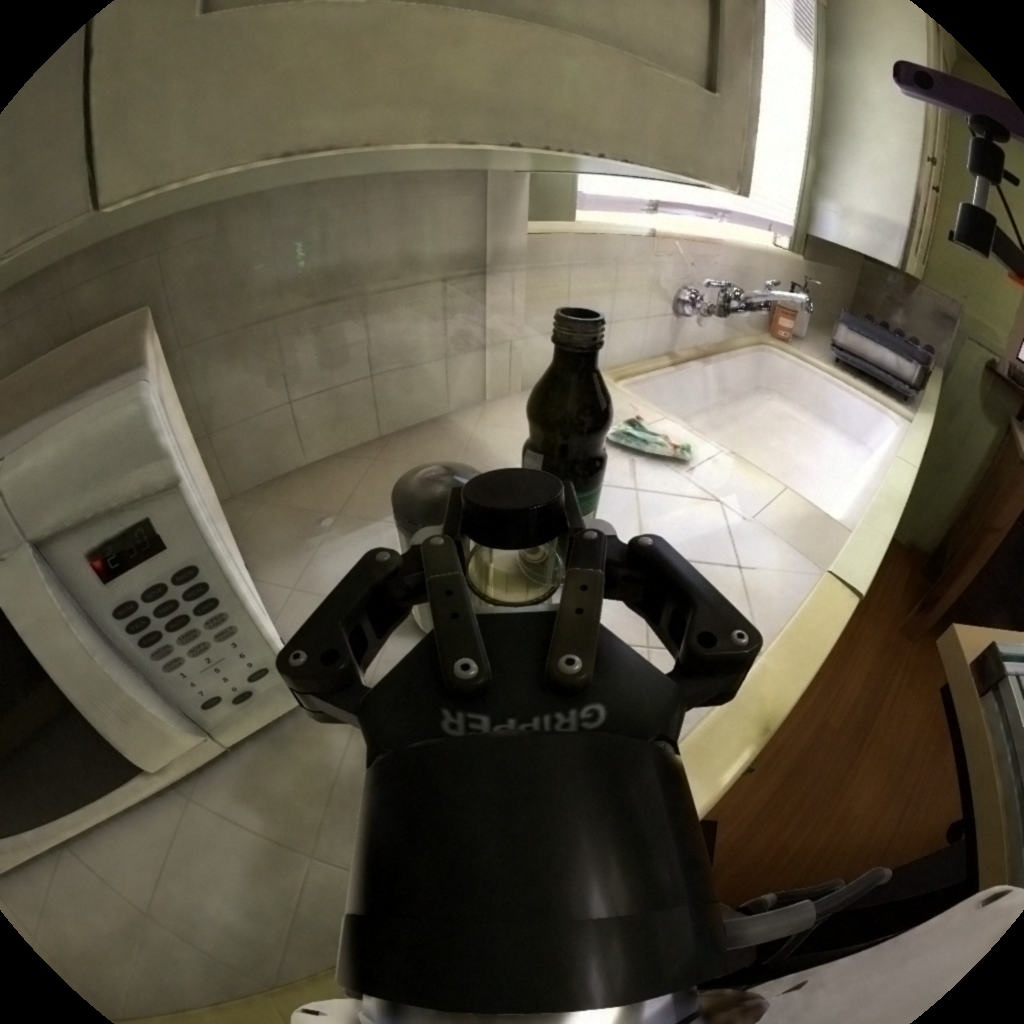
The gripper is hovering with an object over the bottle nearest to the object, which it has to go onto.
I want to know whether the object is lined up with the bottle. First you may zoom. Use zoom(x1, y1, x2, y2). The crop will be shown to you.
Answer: zoom(410, 450, 590, 630)
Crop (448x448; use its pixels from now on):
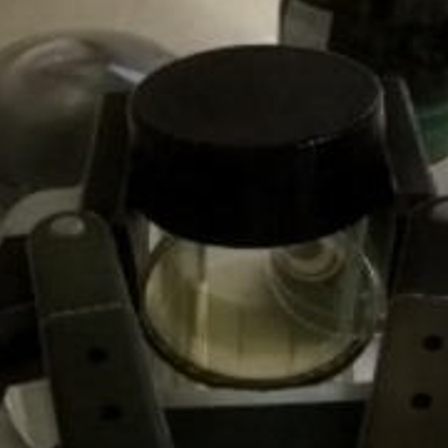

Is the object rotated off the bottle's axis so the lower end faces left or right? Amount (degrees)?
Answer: Right, 4°

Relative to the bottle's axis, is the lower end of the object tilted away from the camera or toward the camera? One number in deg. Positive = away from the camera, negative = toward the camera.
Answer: -13

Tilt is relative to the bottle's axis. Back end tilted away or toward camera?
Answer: away

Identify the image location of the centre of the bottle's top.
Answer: (260, 234)

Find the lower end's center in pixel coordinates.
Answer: (259, 181)

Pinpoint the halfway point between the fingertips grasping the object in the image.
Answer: (257, 129)

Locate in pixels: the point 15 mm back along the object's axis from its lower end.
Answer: (255, 96)

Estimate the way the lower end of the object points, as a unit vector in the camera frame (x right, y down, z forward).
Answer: [0.04, 0.88, 0.47]

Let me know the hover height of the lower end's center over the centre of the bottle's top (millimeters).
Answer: 12.0 mm

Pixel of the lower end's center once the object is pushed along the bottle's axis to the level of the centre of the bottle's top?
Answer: (257, 234)
